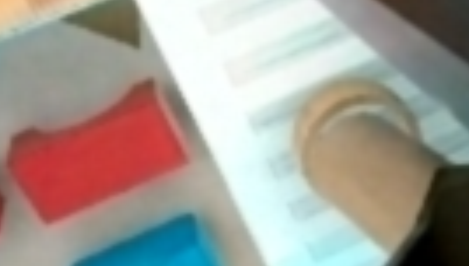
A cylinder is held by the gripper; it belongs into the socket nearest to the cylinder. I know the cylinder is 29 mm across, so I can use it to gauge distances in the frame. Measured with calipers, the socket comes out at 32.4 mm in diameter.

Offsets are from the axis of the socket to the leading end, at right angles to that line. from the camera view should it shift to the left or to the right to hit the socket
to the right

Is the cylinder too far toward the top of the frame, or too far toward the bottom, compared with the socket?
Too far toward the top

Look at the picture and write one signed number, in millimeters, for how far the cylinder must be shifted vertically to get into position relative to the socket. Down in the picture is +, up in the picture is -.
+8.0 mm

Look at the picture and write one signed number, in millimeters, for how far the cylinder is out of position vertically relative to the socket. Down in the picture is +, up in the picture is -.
-8.0 mm

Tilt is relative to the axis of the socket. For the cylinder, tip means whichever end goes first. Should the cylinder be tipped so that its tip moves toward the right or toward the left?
Its tip should move toward the right.

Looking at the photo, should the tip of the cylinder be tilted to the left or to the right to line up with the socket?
To the right.
